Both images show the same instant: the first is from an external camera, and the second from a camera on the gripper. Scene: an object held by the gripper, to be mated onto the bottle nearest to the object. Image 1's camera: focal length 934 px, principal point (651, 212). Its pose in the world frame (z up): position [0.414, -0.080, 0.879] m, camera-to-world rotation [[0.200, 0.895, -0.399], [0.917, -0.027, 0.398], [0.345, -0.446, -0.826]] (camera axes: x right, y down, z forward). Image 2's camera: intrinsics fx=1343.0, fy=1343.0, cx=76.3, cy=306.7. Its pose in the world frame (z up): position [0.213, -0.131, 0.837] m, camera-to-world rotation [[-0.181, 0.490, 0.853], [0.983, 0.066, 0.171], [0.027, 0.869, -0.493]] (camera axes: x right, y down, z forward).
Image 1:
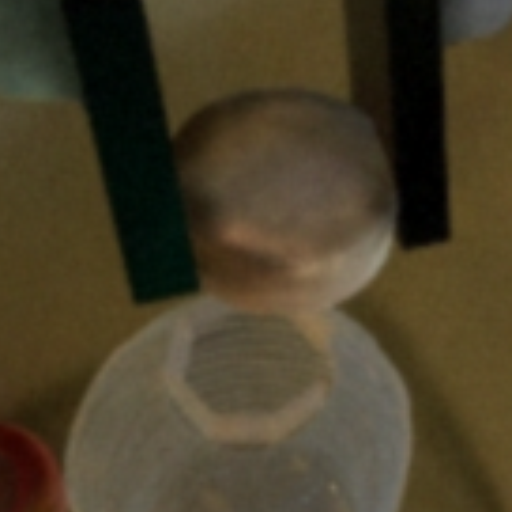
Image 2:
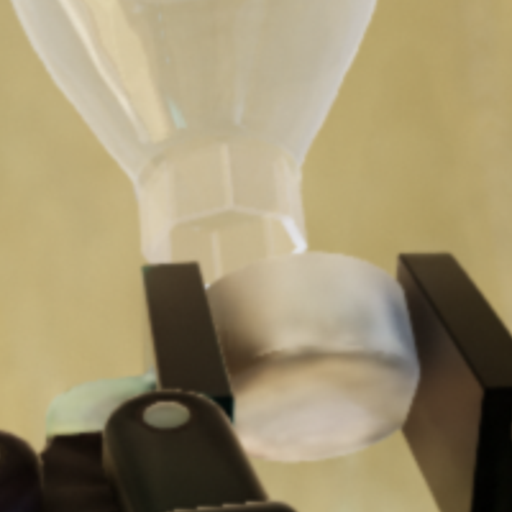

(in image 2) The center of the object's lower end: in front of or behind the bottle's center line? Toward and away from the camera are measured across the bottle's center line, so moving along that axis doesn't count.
in front
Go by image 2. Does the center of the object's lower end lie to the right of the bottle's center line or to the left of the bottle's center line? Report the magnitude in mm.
8.4 mm right
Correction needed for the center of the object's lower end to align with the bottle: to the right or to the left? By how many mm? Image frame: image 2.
8.4 mm left
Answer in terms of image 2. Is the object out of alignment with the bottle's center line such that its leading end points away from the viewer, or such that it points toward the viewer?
away
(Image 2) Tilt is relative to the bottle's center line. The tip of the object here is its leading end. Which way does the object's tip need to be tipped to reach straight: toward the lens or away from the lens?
Toward the lens, by 5.7°.
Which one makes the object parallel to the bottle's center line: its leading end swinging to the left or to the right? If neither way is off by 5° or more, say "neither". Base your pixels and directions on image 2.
neither
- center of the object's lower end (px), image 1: (285, 226)
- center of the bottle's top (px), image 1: (252, 351)
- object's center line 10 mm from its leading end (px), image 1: (285, 186)
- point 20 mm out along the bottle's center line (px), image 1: (251, 300)
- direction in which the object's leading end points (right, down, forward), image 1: [-0.31, 0.53, 0.79]
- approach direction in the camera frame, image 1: [-0.35, 0.45, 0.83]
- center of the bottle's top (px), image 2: (224, 250)
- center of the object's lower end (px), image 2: (294, 315)
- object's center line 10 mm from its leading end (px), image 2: (304, 381)
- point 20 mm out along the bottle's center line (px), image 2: (236, 377)
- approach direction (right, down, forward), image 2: [-0.03, -0.87, 0.49]
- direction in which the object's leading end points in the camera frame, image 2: [-0.03, -0.81, 0.58]
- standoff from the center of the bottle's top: 16.6 mm
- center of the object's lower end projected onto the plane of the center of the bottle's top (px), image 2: (281, 206)
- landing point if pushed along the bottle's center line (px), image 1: (283, 274)
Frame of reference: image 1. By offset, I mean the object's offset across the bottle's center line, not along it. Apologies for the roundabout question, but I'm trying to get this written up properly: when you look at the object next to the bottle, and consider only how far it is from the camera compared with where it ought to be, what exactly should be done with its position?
Move it closer to the camera
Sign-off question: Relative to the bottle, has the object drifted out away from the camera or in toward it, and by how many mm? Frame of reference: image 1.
Out away from the camera, 12.0 mm
